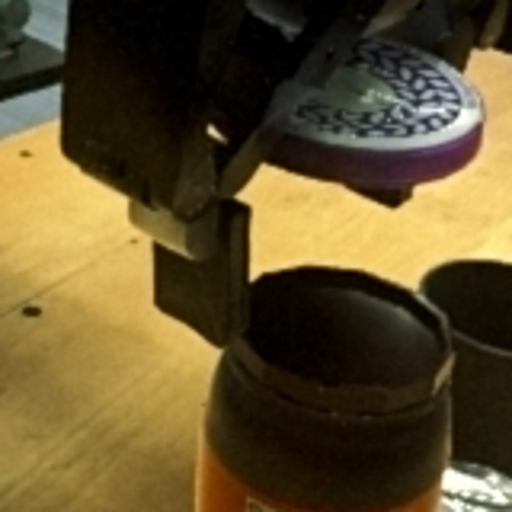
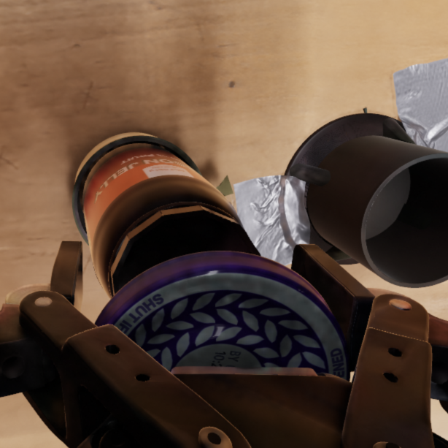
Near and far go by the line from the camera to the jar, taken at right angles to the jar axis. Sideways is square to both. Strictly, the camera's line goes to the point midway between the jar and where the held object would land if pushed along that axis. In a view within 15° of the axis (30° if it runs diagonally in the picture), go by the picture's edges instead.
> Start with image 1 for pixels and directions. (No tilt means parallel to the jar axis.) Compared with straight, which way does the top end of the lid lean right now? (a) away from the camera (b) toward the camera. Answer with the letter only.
b

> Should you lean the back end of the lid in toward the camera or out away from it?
away

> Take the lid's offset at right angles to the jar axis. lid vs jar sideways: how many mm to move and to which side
9.8 mm, right

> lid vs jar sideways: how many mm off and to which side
9.8 mm, left

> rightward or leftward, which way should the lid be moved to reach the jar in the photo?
rightward

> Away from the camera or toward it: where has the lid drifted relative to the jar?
Toward it

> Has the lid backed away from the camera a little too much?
No

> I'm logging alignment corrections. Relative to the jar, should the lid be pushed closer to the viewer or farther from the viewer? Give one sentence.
It should be pushed farther from the viewer.
